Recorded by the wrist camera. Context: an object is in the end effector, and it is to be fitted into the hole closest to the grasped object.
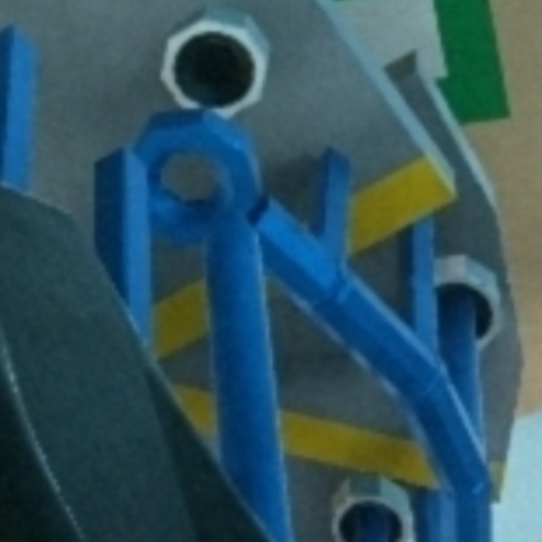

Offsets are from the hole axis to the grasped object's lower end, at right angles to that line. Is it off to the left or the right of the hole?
right

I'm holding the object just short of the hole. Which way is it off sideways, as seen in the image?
Right.

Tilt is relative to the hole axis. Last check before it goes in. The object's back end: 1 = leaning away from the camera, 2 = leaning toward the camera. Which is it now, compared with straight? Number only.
1

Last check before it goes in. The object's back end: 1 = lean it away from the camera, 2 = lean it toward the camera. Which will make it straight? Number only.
2

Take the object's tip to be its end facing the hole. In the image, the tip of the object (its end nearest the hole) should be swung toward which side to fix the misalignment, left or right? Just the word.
right

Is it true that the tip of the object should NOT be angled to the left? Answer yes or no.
yes

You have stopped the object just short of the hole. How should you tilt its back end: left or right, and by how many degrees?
Left, 10°

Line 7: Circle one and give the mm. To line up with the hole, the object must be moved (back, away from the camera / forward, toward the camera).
Back, away from the camera, 7 mm
